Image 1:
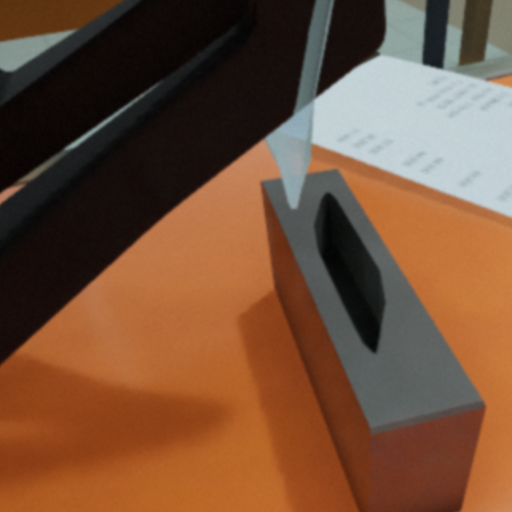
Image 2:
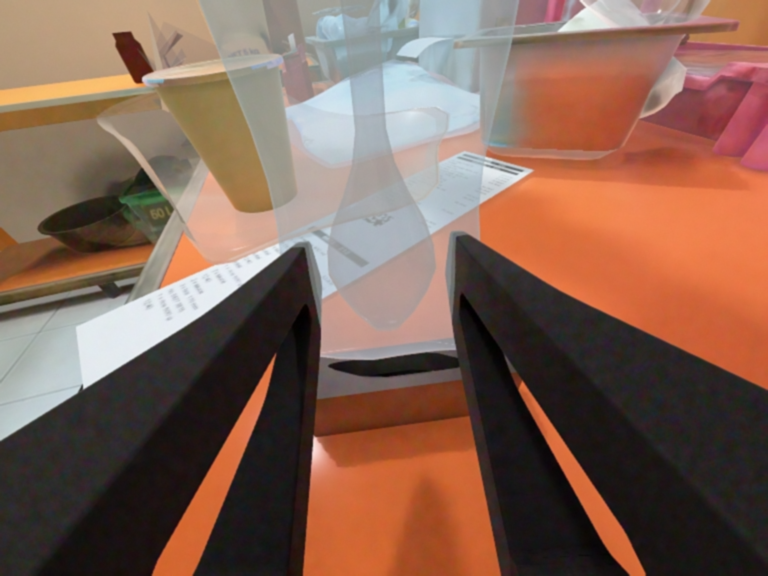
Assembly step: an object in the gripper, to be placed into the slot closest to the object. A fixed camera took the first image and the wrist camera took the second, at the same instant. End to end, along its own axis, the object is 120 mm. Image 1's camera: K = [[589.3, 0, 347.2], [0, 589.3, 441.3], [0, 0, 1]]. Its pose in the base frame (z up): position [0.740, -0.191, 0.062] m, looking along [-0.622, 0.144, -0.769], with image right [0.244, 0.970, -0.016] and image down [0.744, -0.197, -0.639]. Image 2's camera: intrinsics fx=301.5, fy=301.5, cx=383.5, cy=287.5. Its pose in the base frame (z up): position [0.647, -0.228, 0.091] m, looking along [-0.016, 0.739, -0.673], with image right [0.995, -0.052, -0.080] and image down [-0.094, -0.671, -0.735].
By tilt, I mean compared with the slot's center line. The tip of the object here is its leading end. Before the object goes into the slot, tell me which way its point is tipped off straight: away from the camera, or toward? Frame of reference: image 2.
Toward

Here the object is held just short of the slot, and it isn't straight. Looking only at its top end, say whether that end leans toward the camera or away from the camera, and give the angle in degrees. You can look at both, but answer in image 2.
Away from the camera, 12°

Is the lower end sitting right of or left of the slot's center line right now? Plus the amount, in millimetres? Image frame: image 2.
Left, 3.1 mm

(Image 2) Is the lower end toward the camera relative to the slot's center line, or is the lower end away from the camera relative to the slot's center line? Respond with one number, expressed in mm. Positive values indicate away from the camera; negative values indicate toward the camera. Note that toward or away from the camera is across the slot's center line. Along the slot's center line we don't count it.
-11.0

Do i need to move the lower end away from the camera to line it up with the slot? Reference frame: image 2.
Yes
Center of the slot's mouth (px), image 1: [348, 260]
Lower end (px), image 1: [273, 135]
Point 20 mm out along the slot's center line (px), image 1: [346, 149]
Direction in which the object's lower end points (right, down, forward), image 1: [-0.20, 0.65, 0.73]
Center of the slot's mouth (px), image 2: [400, 363]
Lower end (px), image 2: [389, 353]
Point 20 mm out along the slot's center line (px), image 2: [397, 326]
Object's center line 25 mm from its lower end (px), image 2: [382, 271]
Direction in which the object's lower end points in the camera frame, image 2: [0.07, 0.86, 0.50]
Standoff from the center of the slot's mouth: 22.3 mm
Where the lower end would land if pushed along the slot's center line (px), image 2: [393, 393]
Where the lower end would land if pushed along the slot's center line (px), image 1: [286, 260]

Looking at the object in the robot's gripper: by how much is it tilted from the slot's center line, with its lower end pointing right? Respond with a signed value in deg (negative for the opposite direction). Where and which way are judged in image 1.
-12

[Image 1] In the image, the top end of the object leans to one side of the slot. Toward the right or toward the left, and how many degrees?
Toward the right, 12°
